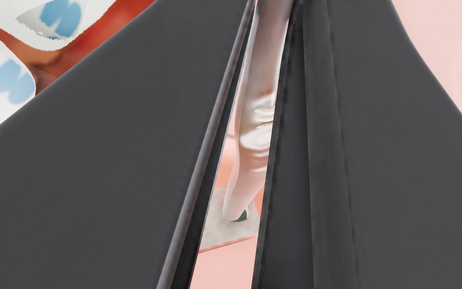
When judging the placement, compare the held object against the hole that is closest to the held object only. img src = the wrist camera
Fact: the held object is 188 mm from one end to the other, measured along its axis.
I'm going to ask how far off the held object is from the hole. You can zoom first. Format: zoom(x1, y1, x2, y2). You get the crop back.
zoom(180, 160, 280, 260)
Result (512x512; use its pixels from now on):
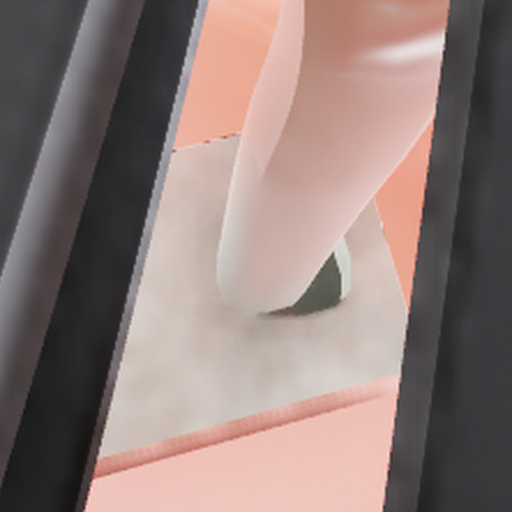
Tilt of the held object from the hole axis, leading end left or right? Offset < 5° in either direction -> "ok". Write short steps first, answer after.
Leading end at (261, 274)
50 mm back along its center line: (309, 123)
If it were straight, that would be at (290, 173)
The difference has a component of 18.9 px right
At about 14.73 px/mm, that's 18.9 / 14.73 = 1.3 mm
Its tail end leans asin(1.3 / 50) = 1° that way, so its leading end points left
So: ok
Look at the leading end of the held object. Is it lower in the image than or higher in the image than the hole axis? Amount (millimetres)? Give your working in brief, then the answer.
Leading end at (261, 274), hole at (293, 266)
Gap along the axis ≈ 5.2 mm
Pushed straight in, it lands at (258, 281)
Its miss has a component of 15.7 px down in the image
Scale that way ≈ 10.9 px/mm
Offset = 15.7 / 10.9 = 1.4 mm
So: Lower, 1.4 mm
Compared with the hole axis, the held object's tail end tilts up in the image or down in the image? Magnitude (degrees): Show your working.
Leading end at (261, 274)
50 mm back along its center line: (309, 123)
If it were straight, that would be at (290, 173)
The difference has a component of 49.7 px up in the image
At about 14.56 px/mm, that's 49.7 / 14.56 = 3.4 mm
Its tail end leans asin(3.4 / 50) = 4° that way, so its leading end points down in the image
So: Up, 4°
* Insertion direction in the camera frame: [-0.04, 0.29, 0.96]
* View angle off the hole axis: 9°
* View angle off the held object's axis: 12°
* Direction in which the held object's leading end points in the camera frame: [-0.07, 0.36, 0.93]
